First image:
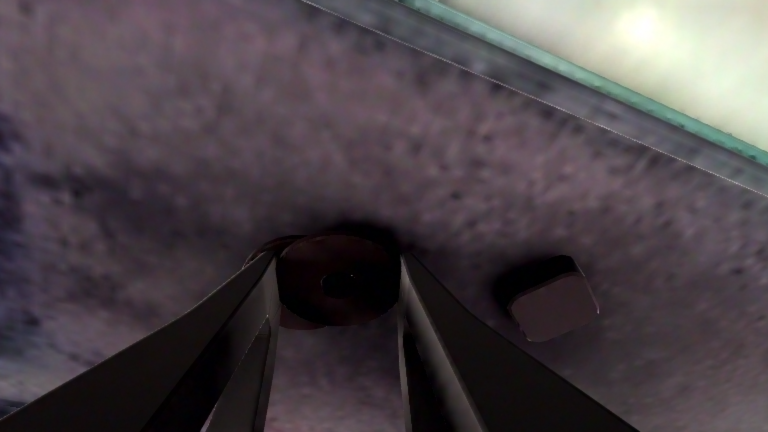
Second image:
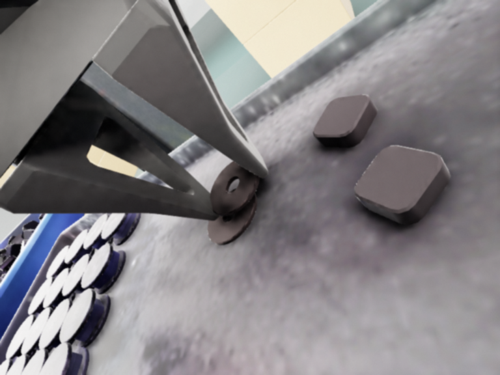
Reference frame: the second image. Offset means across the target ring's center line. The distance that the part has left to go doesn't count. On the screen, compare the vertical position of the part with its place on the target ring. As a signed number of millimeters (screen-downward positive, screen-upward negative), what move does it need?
+11.2 mm
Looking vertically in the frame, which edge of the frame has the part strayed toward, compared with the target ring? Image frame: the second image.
The top edge
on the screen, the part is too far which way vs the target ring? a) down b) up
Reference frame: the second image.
b
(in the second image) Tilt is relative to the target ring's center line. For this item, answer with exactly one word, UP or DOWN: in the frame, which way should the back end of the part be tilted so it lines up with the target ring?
UP
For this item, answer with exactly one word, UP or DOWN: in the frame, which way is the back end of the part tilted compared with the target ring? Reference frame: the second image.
DOWN
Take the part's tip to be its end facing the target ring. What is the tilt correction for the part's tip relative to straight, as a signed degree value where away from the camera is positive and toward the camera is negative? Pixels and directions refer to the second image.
-5°
